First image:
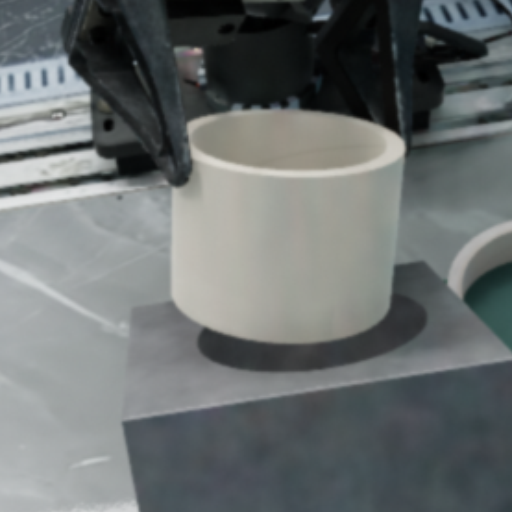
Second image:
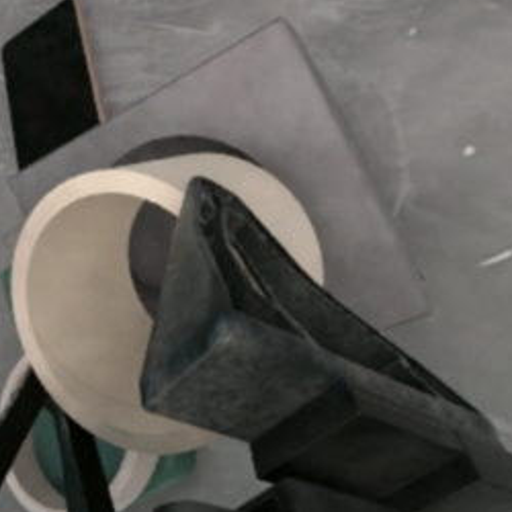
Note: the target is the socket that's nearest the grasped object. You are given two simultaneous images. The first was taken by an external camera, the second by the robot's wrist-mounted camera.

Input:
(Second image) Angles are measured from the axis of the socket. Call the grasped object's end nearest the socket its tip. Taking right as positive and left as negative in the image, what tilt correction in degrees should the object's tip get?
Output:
-13°
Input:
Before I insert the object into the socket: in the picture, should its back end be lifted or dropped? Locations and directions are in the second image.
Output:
Dropped
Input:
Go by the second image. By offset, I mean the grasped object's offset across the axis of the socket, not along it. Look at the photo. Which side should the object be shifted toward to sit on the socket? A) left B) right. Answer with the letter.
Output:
A
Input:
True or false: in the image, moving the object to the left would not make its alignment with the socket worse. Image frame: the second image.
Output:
True
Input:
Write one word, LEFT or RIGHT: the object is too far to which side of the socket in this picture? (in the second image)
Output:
RIGHT
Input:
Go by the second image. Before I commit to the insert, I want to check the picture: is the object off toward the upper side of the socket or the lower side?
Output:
It's off toward the lower side in the picture.
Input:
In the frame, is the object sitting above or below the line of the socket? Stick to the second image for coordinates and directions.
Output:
Below
